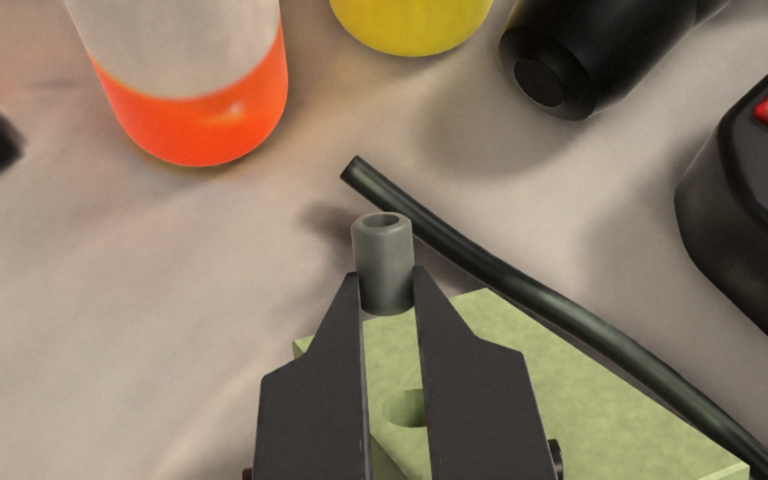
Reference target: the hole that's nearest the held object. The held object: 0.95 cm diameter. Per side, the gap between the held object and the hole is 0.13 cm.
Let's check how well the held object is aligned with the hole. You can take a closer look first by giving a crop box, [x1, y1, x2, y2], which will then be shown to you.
[230, 150, 560, 480]
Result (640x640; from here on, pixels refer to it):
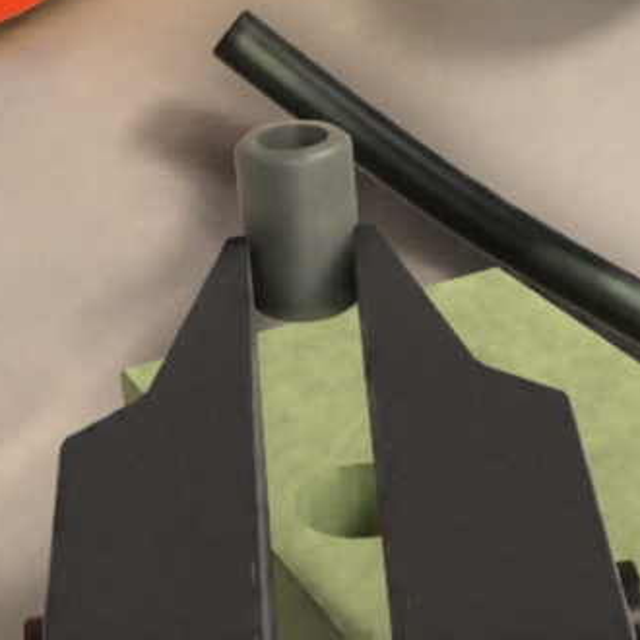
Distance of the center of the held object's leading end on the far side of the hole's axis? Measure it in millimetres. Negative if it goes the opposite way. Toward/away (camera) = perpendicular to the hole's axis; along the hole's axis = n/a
2
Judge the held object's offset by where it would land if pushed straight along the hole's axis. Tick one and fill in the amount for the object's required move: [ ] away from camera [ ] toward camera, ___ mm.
Toward camera, 2 mm
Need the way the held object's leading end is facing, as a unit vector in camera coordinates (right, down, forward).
[0.08, 0.93, 0.35]
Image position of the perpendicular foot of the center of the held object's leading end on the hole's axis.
(347, 306)
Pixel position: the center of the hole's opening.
(362, 499)
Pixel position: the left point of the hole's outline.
(292, 504)
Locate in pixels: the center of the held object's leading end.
(306, 301)
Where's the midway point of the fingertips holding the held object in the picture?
(300, 241)
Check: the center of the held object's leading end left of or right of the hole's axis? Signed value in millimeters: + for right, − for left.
-3
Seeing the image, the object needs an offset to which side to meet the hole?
The right
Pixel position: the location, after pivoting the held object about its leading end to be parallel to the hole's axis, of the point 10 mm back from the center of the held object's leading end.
(297, 191)
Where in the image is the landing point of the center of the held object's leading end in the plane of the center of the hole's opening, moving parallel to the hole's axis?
(322, 492)
